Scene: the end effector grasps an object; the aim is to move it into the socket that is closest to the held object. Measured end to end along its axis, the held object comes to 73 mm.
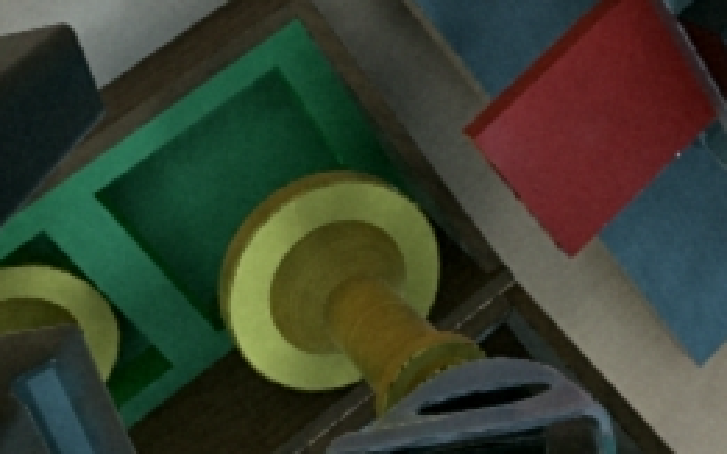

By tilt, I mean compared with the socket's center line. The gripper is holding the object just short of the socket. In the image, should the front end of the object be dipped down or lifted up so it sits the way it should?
up
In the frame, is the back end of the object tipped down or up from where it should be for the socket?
up
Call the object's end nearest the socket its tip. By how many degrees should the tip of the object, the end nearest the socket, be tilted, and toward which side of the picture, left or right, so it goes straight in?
2° to the right
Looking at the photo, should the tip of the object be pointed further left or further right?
It should be pointed further right.
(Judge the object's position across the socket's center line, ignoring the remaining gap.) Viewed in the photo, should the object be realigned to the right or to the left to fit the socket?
Left
